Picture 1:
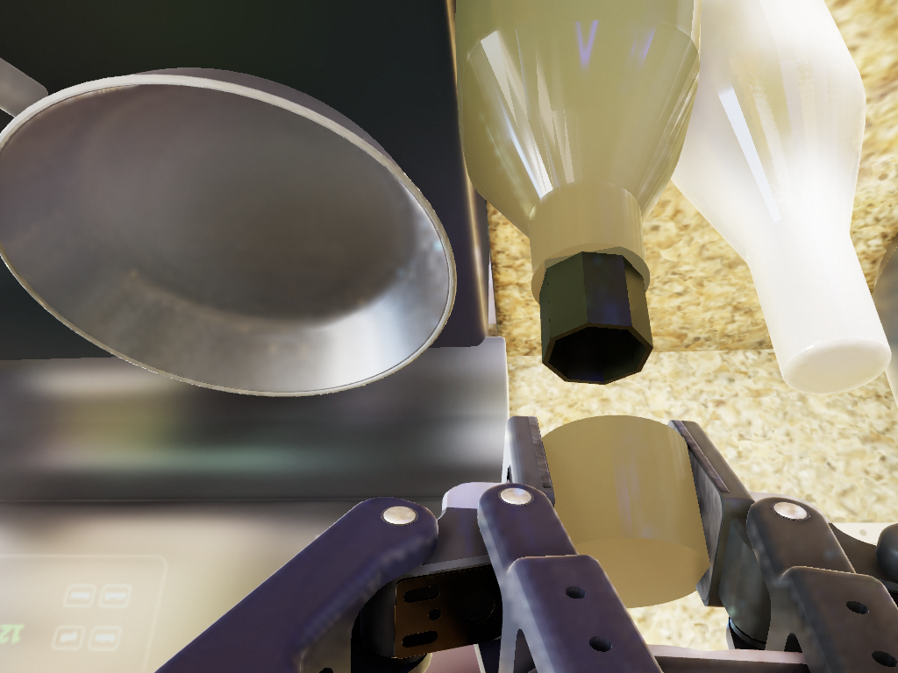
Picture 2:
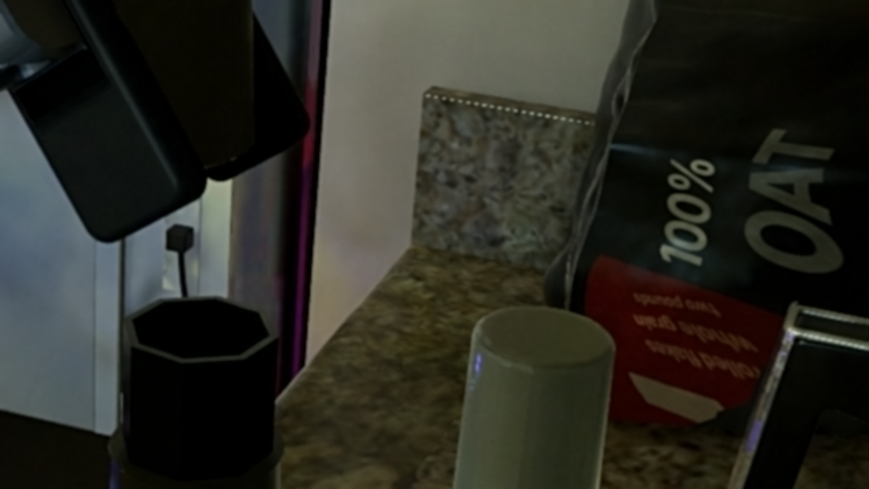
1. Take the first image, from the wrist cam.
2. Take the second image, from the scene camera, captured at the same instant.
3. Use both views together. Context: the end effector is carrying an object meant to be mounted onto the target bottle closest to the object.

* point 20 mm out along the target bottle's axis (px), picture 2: (203, 218)
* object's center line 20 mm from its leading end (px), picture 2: (151, 22)
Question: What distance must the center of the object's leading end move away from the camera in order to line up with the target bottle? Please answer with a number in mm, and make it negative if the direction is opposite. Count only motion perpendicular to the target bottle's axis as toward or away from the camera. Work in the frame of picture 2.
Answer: -3.0
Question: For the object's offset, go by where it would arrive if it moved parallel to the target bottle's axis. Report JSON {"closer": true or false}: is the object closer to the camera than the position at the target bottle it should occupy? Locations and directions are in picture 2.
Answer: {"closer": false}
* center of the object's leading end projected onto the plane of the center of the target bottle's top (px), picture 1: (596, 334)
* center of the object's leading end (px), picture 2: (156, 143)
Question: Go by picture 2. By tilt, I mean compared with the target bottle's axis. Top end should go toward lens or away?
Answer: toward
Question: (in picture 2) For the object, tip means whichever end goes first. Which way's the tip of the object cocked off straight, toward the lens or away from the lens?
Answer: Toward
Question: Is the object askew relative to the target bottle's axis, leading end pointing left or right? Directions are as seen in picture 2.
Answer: right
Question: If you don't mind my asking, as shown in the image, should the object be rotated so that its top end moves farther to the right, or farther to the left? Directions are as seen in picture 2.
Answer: Its top end should move 3° farther to the right.
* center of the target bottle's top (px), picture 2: (200, 327)
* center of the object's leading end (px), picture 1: (607, 457)
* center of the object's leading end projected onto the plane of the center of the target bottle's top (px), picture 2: (153, 319)
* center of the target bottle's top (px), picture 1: (596, 355)
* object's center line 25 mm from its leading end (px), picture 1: (620, 573)
